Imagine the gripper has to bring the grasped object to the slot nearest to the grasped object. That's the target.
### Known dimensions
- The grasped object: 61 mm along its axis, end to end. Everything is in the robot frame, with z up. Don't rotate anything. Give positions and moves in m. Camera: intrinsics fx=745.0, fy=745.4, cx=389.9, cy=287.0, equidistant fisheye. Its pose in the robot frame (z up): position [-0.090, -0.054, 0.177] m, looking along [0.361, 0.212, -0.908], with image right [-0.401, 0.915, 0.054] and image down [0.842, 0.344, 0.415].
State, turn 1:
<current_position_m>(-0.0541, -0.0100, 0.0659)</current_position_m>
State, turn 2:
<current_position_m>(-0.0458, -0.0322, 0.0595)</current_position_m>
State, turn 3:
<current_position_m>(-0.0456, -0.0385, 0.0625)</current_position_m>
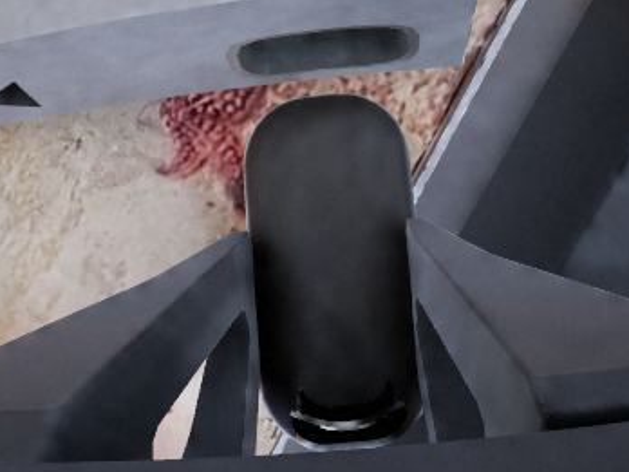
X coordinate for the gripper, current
-0.0456
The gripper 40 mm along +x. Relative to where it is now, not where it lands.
(0.0400, 0.0000, 0.0000)
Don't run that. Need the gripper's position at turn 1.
(-0.0541, -0.0100, 0.0659)
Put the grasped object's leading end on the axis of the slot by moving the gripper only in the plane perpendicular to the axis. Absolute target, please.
(-0.0469, -0.0380, 0.0639)
